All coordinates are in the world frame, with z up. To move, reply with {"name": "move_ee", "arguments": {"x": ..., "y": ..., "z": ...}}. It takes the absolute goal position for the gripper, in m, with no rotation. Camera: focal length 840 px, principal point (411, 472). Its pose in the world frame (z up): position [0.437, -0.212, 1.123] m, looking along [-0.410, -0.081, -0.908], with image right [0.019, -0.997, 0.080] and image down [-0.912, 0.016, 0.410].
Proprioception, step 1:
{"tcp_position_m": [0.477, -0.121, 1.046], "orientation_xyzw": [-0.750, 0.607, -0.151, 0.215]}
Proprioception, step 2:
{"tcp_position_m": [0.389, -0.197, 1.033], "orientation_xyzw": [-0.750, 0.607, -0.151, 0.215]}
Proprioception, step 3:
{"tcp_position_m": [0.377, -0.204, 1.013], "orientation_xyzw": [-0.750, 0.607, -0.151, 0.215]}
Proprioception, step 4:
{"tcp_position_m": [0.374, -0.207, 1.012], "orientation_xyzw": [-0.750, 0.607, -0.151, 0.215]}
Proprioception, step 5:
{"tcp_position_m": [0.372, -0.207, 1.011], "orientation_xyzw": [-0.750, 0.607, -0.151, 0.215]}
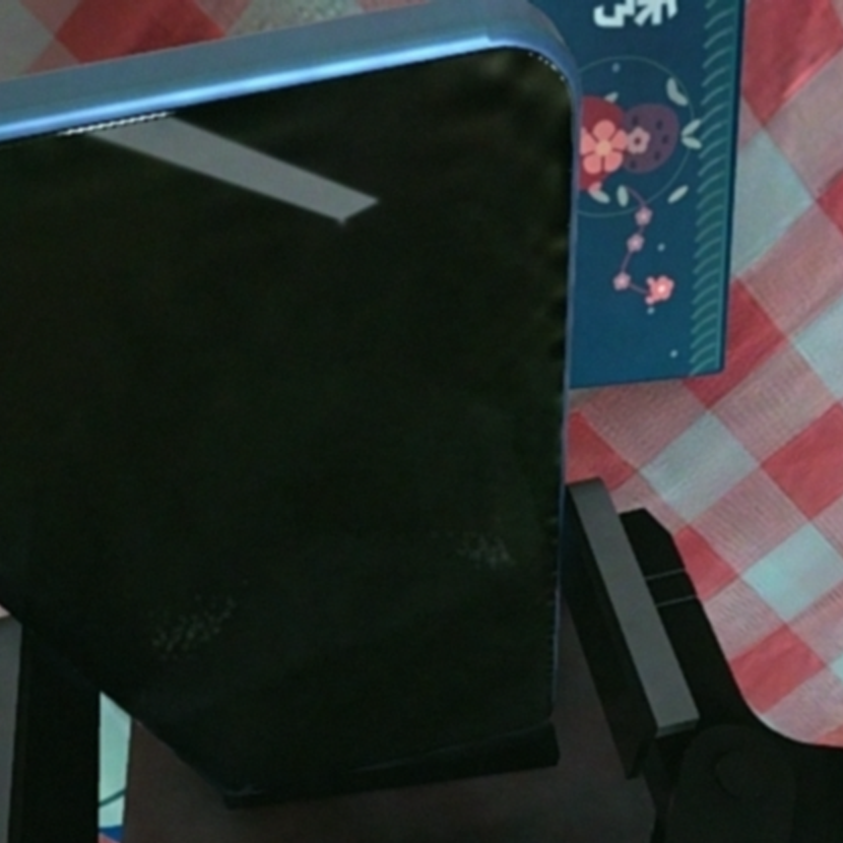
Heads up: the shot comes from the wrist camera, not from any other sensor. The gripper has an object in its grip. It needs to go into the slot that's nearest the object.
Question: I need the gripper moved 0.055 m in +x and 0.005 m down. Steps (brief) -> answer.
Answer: Now at [0.372, -0.207, 1.011]
Move by [0.055, 0.000, -0.005]
x: 0.372 + 0.055 = 0.427
y: -0.207 + 0.000 = -0.207
z: 1.011 - 0.005 = 1.006
=> {"name": "move_ee", "arguments": {"x": 0.427, "y": -0.207, "z": 1.006}}
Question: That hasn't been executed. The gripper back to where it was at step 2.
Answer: {"name": "move_ee", "arguments": {"x": 0.389, "y": -0.197, "z": 1.033}}
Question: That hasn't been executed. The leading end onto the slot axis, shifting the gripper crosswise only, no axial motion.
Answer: {"name": "move_ee", "arguments": {"x": 0.372, "y": -0.206, "z": 1.011}}
